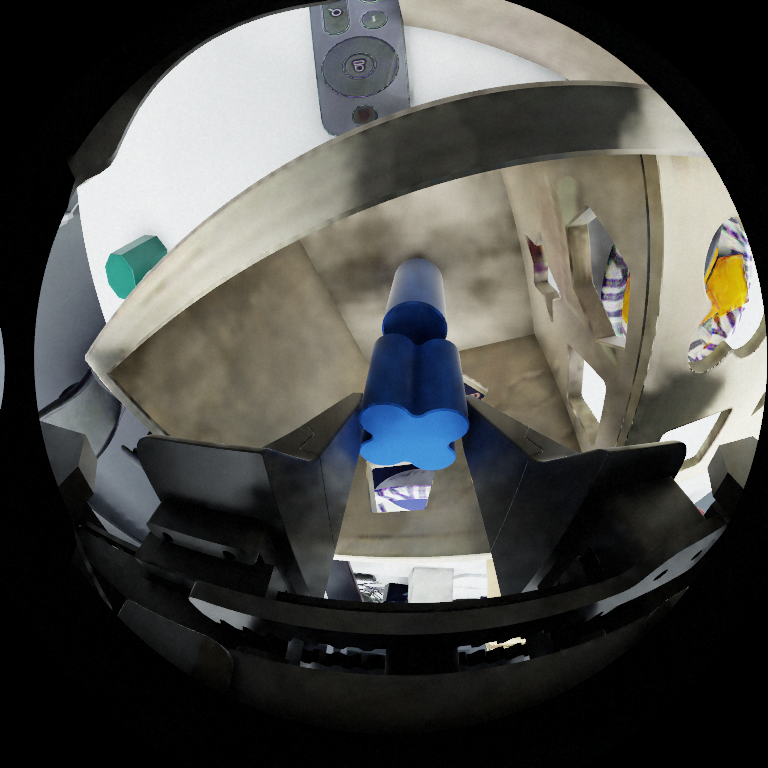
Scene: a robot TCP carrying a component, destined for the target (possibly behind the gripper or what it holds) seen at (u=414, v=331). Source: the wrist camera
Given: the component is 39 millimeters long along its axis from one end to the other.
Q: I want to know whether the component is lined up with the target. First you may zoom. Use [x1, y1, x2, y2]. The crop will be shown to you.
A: [290, 260, 500, 470]
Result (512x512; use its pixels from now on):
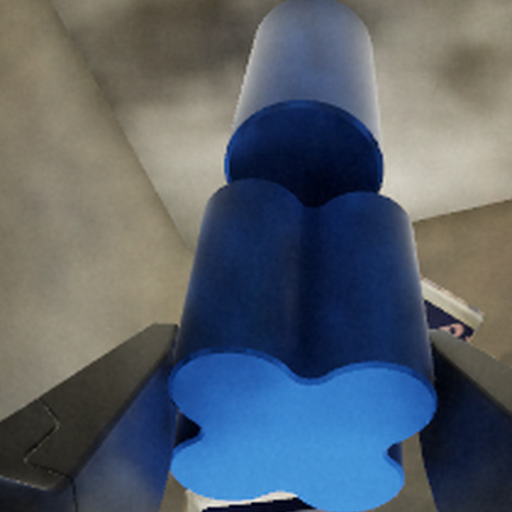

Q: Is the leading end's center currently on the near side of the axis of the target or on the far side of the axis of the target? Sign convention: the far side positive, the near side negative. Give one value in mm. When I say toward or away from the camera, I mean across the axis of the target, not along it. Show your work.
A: Leading end at (301, 267), target at (303, 174)
Gap along the axis ≈ 9.1 mm
Pushed straight on, it lands at (303, 236)
Its miss has a component of 61.9 px to the far side
Scale that way ≈ 4.41 px/mm
Offset = 61.9 / 4.41 = 14.0 mm
So: 14.0

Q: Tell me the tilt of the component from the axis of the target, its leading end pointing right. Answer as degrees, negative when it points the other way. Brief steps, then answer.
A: Leading end at (301, 267)
30 mm back along its center line: (296, 394)
If it were straight, that would be at (291, 394)
The difference has a component of 5.4 px right
At about 6.59 px/mm, that's 5.4 / 6.59 = 0.8 mm
Its rear end leans asin(0.8 / 30) = 2° that way, so its leading end points left
So: -2

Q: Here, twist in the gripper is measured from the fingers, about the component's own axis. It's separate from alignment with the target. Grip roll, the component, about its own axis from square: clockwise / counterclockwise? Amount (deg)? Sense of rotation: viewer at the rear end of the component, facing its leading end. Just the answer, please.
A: 3 degrees clockwise

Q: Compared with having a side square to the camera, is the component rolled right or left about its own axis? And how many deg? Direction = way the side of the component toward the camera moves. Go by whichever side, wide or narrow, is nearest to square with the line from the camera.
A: 6 degrees right
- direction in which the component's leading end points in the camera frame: [0.10, -0.68, 0.73]
